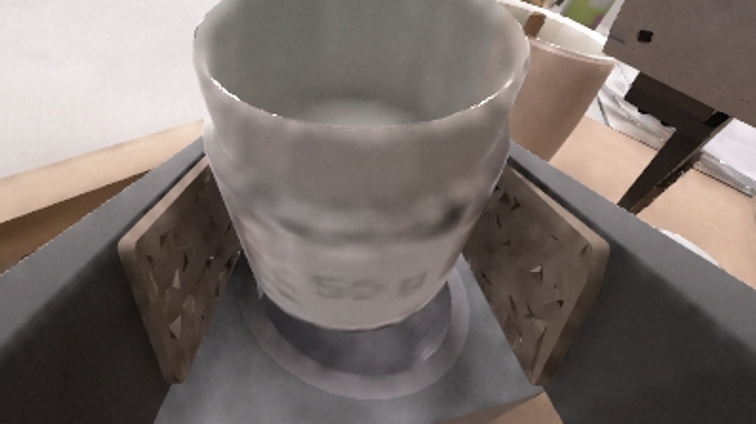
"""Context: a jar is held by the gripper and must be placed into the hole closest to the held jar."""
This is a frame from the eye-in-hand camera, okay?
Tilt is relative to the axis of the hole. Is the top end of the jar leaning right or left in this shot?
Left.
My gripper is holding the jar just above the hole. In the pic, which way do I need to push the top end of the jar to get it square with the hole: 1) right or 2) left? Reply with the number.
1
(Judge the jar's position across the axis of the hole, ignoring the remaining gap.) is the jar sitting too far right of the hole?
no
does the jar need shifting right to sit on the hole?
yes
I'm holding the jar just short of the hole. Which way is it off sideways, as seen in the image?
Left.
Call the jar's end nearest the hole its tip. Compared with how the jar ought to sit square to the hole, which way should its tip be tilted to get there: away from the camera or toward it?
Toward it
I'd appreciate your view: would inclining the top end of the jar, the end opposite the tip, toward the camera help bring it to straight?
No
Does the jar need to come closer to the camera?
Yes.
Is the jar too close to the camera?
No.
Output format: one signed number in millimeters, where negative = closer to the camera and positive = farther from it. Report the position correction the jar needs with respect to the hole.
-2
